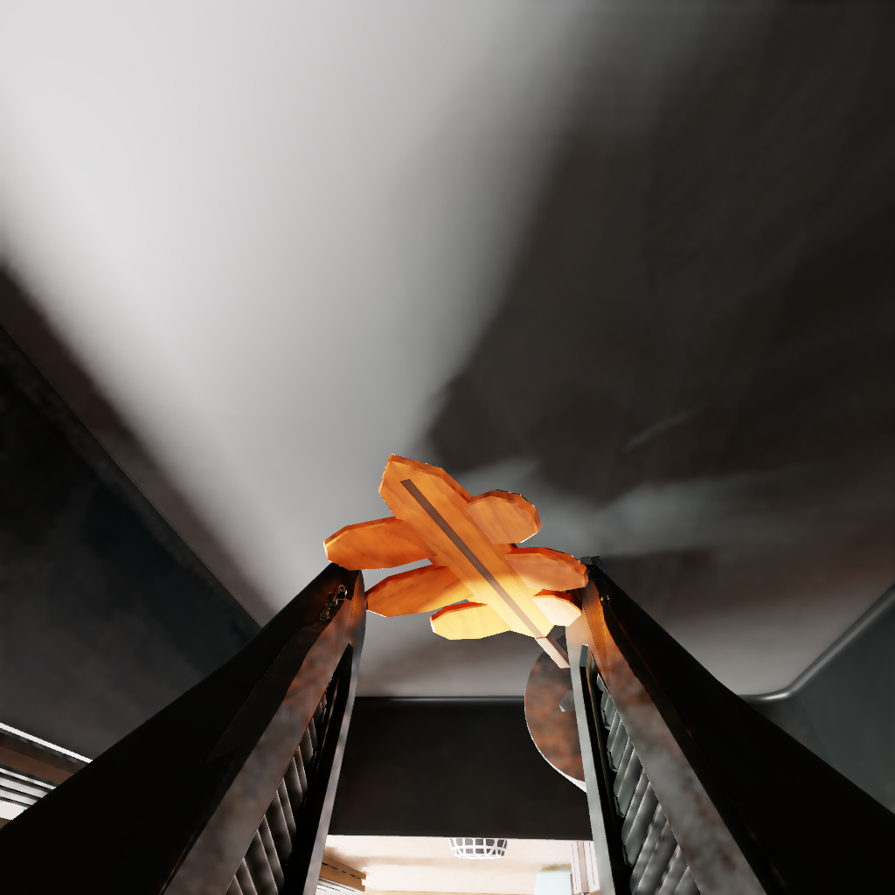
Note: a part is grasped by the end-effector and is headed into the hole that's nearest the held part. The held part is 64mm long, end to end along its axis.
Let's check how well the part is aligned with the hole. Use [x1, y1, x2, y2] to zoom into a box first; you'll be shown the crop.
[450, 470, 710, 730]
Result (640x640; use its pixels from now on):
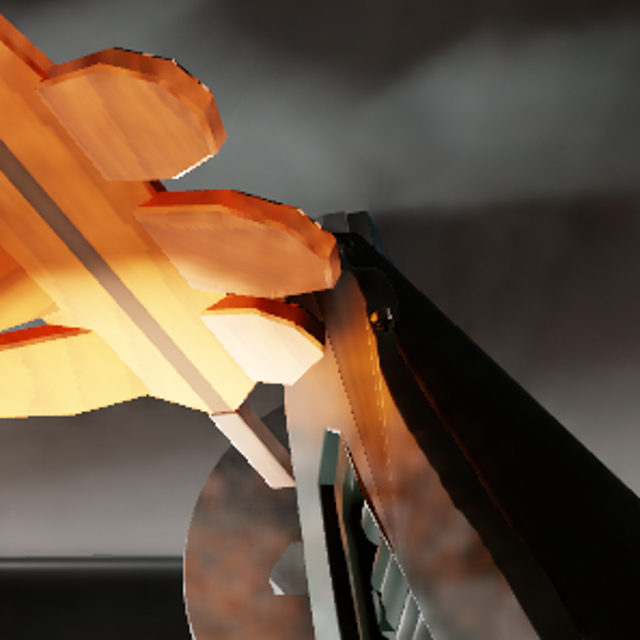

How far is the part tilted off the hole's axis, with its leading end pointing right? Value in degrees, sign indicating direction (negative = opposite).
3.7

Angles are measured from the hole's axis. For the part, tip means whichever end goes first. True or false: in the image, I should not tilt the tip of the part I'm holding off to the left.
False

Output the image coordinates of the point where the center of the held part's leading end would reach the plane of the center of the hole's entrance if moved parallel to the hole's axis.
[302, 497]

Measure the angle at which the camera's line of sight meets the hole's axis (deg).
20.5°

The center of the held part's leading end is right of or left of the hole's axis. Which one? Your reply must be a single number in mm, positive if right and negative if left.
-3.8

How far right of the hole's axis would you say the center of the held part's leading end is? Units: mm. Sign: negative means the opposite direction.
-3.8

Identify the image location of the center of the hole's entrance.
[359, 564]

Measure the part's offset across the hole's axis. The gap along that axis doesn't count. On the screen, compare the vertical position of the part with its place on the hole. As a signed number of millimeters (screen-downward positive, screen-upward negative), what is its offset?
-5.9 mm

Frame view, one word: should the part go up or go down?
down

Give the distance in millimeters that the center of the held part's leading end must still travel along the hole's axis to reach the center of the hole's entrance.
5.0 mm

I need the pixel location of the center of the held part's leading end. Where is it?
[285, 476]

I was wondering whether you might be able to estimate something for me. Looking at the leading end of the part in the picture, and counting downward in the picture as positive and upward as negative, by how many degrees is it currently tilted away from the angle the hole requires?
+4.5°

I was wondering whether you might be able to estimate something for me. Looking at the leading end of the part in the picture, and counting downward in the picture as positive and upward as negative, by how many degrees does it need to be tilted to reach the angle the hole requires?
-4.5°

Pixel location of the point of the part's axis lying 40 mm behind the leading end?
[59, 214]
